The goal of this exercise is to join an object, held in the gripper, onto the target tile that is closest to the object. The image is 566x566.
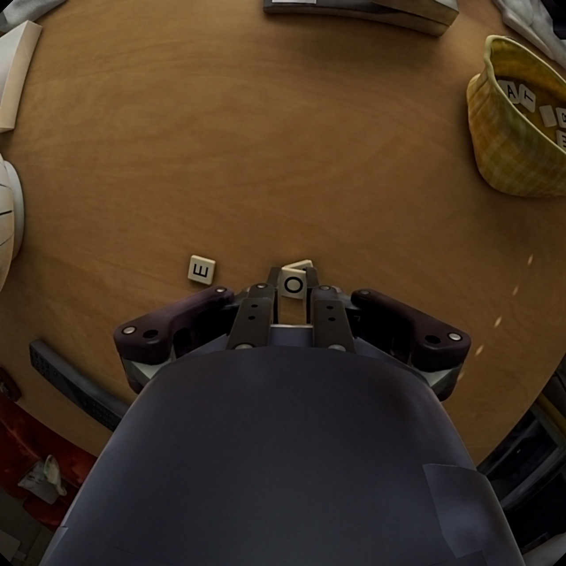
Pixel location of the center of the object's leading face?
x=293, y=283
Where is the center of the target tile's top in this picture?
x=301, y=277
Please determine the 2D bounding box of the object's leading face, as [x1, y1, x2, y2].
[276, 266, 310, 299]
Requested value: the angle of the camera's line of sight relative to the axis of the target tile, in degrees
18
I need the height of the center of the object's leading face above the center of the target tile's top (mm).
12.9
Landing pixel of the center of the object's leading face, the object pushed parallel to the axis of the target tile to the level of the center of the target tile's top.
x=293, y=276
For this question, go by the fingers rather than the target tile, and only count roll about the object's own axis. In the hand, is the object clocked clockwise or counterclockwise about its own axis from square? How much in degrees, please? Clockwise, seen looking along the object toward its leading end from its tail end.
9° clockwise
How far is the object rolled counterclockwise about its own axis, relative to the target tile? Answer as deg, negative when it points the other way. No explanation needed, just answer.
-27
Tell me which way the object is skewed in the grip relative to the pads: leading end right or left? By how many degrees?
Hard to tell from this view: probably between 14° left and 22° right. A closer look or another angle would help.
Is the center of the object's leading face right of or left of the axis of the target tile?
left
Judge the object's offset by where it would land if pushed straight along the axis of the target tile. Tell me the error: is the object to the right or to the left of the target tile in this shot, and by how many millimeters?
To the left, 5.3 millimeters
